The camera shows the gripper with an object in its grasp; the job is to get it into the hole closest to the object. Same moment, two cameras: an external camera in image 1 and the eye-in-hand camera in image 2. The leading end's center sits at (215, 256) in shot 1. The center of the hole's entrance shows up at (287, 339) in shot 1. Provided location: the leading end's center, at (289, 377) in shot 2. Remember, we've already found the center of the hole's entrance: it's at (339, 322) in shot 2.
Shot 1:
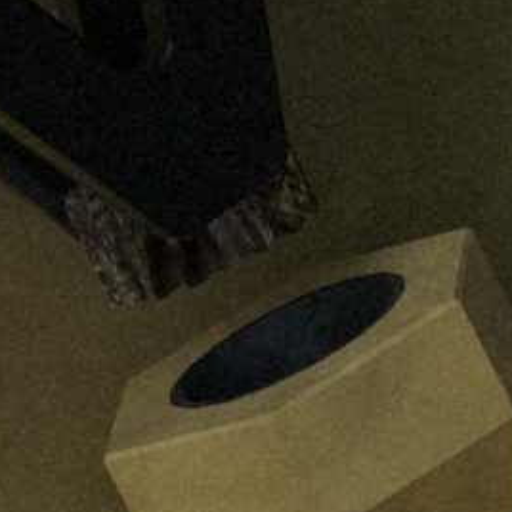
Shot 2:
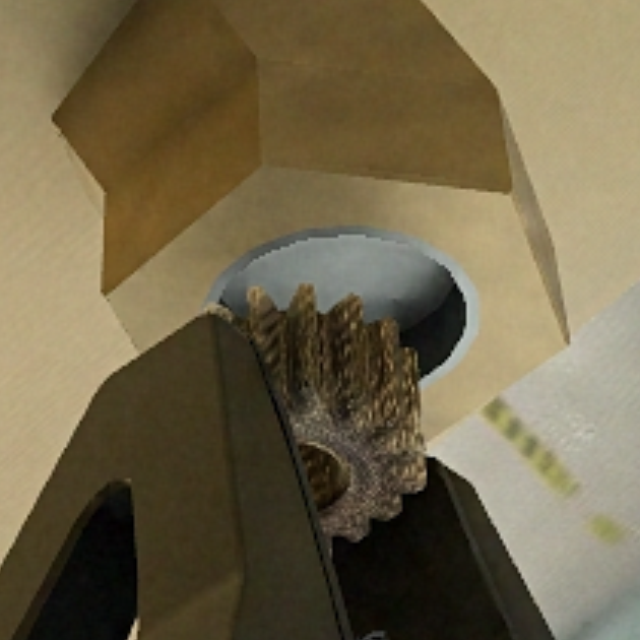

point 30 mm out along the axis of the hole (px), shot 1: (136, 51)
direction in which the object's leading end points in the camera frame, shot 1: [0.42, 0.88, 0.22]
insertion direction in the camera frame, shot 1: [0.43, 0.85, 0.30]
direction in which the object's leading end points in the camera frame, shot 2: [0.00, -0.64, 0.76]
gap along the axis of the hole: 8.6 mm
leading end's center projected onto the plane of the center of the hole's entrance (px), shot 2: (285, 298)
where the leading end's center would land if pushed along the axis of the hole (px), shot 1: (258, 338)
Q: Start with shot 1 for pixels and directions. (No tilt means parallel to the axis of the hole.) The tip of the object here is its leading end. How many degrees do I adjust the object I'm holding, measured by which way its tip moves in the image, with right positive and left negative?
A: 2°
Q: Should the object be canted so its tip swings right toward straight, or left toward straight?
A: Right
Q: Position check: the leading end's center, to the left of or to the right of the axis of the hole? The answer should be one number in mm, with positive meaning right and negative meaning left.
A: -2.3
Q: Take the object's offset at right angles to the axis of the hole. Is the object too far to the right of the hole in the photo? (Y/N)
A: N
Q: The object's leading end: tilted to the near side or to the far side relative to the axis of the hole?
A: near side
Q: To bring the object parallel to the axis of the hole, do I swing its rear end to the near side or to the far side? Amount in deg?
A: near side, 5°
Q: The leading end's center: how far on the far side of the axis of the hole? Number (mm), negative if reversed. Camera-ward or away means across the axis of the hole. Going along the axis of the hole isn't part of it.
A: 5.2
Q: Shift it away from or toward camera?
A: Toward
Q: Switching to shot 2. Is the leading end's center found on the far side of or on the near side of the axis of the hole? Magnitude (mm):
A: near side, 3.5 mm
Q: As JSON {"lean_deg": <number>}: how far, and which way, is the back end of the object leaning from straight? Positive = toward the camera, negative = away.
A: {"lean_deg": 5}
